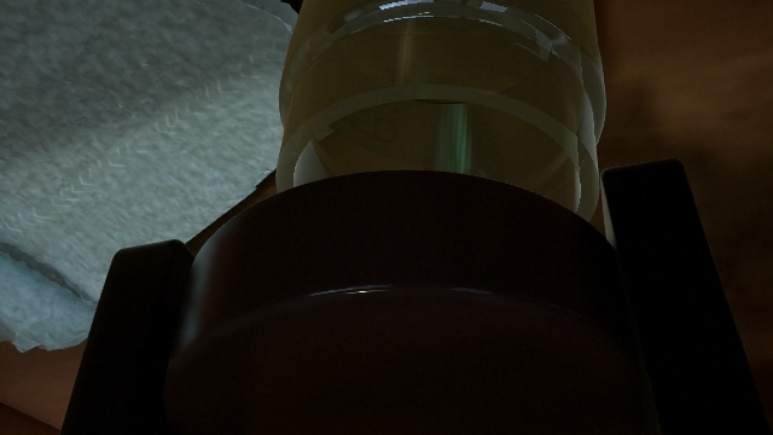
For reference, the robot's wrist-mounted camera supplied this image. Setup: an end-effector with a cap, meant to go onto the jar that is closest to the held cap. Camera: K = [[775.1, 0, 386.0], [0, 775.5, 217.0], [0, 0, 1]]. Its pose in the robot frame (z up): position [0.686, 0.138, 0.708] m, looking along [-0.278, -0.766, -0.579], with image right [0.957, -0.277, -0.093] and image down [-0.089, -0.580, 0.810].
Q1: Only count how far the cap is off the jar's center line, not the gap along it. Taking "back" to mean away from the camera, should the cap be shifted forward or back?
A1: back
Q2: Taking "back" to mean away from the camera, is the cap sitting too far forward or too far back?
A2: too far forward
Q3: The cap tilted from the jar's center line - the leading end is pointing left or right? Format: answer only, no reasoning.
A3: Left
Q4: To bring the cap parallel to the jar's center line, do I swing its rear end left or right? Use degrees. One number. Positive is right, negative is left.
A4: -4
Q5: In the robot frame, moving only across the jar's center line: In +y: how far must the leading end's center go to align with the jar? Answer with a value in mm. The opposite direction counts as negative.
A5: -5
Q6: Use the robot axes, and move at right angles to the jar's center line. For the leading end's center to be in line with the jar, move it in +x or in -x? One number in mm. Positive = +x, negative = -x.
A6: +1
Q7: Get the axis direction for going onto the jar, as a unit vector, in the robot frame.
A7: [0.00, 0.00, -1.00]
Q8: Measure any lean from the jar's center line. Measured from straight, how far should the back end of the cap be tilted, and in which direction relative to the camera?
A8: 5°, away from the camera
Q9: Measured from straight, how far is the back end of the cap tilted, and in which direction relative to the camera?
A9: 5°, toward the camera
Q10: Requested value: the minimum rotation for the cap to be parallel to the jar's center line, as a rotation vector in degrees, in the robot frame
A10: [4, -6, 0]
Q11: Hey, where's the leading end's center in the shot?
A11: (406, 320)
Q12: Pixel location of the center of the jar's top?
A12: (434, 200)
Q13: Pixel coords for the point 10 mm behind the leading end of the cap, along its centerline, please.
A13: (406, 411)
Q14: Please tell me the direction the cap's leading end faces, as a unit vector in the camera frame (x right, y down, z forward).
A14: [0.02, -0.75, 0.66]
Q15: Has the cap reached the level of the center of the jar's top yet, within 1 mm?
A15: No
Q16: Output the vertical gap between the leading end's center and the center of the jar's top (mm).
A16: 19 mm
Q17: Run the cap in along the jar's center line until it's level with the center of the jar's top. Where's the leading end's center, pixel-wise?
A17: (419, 174)
